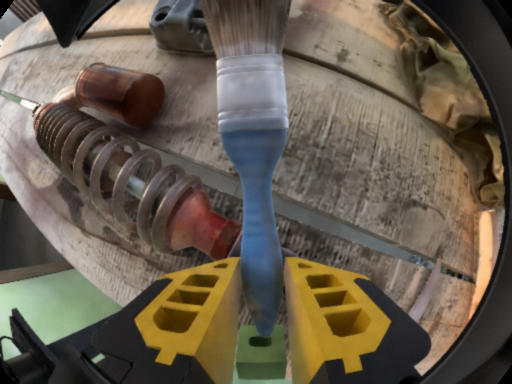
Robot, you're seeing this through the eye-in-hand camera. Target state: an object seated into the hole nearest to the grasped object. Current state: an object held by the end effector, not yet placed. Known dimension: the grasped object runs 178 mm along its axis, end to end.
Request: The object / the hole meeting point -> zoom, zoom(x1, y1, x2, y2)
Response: zoom(220, 260, 320, 360)
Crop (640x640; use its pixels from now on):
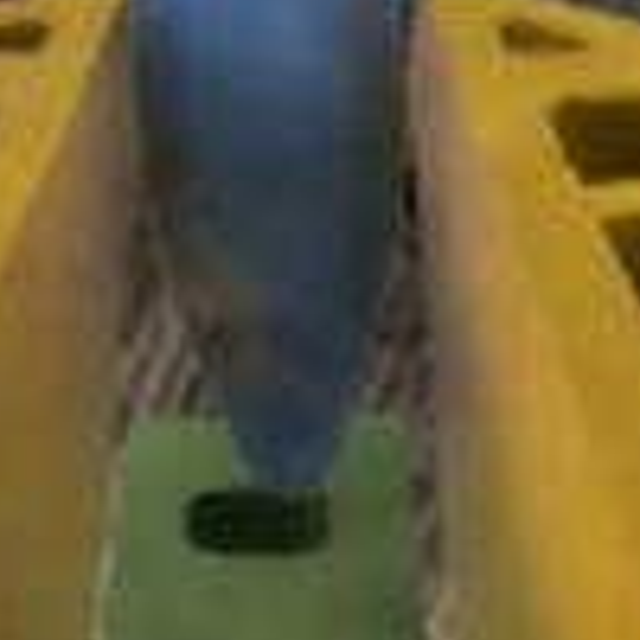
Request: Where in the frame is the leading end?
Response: [291, 490]
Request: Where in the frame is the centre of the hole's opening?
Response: [260, 521]
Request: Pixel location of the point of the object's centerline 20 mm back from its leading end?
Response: [282, 320]
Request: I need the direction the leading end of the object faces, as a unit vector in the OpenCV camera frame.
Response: [0.06, 0.99, 0.13]
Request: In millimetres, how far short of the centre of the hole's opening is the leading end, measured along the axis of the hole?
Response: 7 mm
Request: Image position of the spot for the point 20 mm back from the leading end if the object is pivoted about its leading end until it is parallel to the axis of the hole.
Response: [287, 331]
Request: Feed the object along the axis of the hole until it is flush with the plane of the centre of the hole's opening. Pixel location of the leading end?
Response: [293, 540]
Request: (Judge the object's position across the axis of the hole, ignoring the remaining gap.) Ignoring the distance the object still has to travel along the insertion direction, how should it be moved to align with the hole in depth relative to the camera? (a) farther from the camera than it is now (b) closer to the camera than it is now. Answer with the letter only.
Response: a
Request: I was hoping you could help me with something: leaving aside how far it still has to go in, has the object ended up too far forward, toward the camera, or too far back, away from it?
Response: forward
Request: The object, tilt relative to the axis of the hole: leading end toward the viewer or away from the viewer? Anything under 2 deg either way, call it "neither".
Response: Toward
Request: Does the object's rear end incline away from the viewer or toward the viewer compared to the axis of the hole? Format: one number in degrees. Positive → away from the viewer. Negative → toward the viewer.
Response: 4
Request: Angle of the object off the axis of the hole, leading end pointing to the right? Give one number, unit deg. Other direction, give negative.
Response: 1
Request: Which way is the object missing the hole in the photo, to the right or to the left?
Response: It's missing it to the right.
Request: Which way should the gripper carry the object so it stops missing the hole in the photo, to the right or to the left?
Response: It should carry it to the left.
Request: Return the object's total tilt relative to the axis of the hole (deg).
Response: 4 deg
